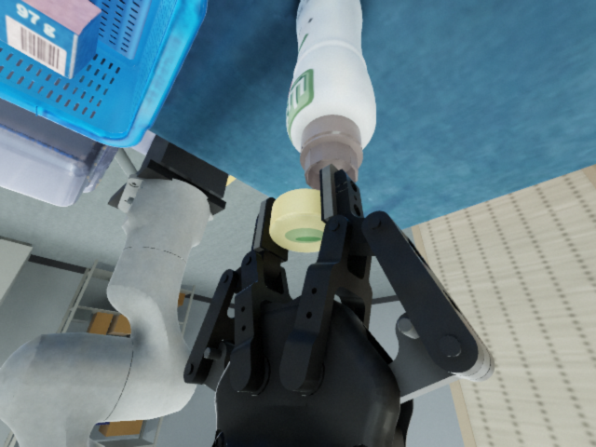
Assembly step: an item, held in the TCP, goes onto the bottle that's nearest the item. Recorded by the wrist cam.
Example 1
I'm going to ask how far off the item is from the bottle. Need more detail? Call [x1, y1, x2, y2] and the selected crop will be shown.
[200, 110, 380, 290]
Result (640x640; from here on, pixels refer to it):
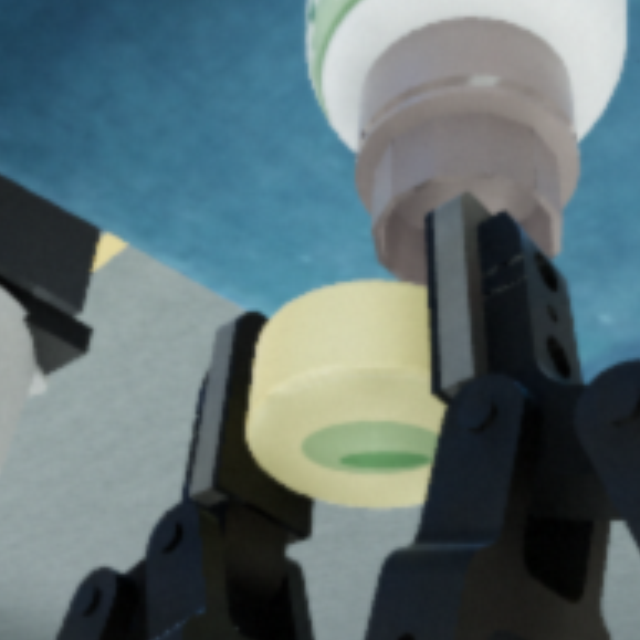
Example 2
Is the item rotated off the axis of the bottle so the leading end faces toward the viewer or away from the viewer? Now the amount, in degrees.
5 degrees away
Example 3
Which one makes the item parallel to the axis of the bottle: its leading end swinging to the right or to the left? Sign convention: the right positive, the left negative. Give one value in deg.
1
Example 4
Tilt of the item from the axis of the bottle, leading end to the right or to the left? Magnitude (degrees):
1 degree left
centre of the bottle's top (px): (466, 240)
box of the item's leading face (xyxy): [256, 275, 497, 425]
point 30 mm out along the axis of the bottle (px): (468, 382)
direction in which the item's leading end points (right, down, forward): [0.04, -0.81, 0.58]
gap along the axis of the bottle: 25.9 mm
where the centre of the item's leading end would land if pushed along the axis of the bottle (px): (381, 237)
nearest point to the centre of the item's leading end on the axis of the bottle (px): (468, 361)
